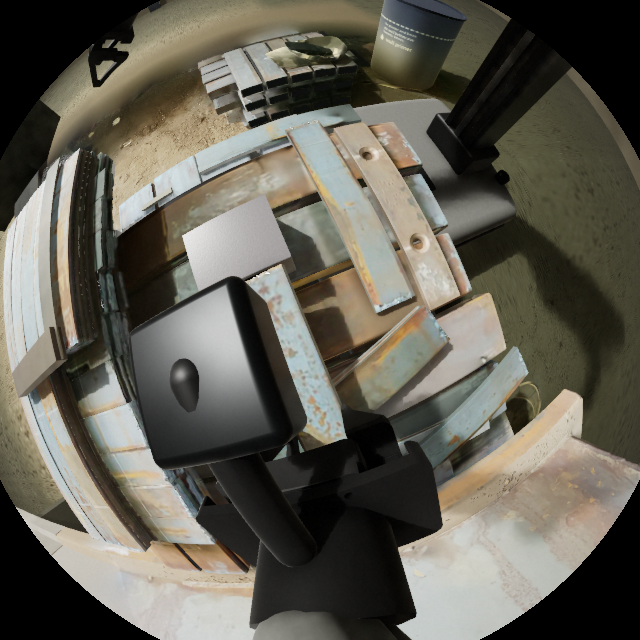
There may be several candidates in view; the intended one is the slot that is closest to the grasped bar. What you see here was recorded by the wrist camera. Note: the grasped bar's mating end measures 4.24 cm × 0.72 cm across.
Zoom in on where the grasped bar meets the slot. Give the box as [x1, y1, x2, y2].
[90, 170, 400, 480]
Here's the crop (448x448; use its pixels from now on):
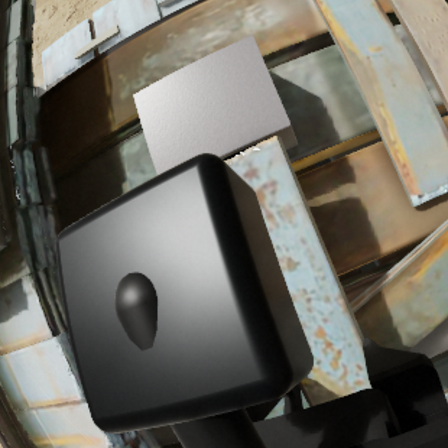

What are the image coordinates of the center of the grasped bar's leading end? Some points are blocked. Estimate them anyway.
(241, 152)

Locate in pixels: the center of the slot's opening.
(234, 155)

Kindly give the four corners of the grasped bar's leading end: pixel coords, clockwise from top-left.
(206, 169), (275, 133), (279, 135), (212, 170)

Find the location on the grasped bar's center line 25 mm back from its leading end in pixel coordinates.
(259, 197)

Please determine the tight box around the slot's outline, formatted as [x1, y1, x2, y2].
[197, 139, 271, 172]

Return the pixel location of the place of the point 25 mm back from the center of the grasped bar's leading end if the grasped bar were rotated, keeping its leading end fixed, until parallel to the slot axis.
(259, 197)

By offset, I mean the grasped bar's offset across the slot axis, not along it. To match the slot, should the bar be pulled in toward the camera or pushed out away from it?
Pushed out

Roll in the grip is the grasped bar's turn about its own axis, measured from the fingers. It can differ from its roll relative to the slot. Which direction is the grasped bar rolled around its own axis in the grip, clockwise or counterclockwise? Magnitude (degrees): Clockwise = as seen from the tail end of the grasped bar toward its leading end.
10 degrees counterclockwise

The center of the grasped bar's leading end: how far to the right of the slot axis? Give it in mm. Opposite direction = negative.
+4.5

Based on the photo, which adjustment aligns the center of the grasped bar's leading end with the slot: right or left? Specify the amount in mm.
4.5 mm left

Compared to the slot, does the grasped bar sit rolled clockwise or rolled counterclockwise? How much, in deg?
13 degrees counterclockwise
